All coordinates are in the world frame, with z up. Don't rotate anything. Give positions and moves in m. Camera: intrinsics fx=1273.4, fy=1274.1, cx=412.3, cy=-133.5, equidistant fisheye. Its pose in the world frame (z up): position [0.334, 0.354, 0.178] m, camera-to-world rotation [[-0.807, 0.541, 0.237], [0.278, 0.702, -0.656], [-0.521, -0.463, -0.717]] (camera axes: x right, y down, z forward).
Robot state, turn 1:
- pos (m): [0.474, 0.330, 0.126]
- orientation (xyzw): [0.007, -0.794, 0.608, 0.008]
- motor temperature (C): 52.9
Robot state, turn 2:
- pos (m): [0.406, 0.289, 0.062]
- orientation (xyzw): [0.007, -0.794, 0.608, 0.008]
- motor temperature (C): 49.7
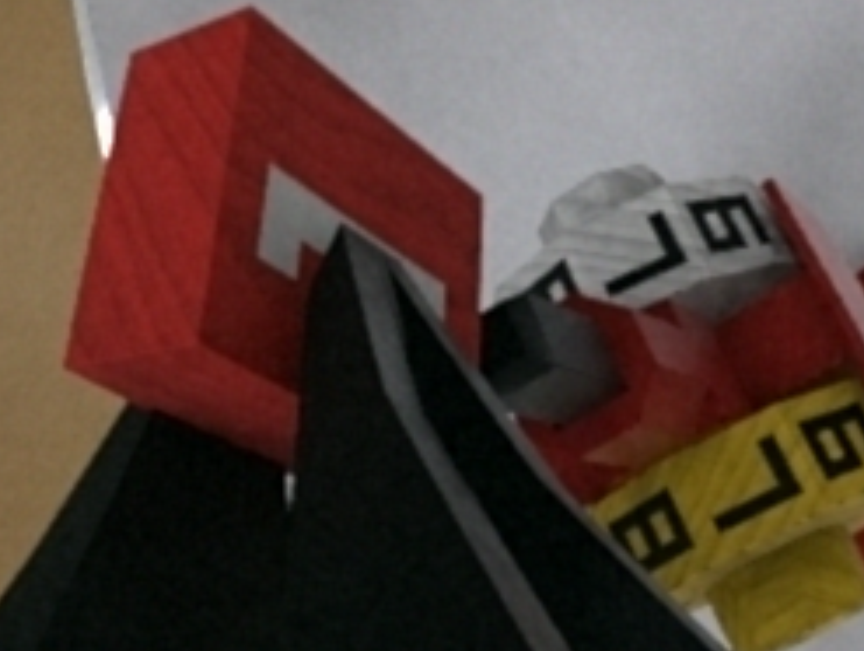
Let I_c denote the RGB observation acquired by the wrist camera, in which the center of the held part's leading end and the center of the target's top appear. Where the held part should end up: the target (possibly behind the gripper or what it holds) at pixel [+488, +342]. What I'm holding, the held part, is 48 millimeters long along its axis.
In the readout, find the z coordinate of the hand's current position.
0.062 m
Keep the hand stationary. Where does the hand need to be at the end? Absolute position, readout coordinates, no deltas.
[0.406, 0.289, 0.062]
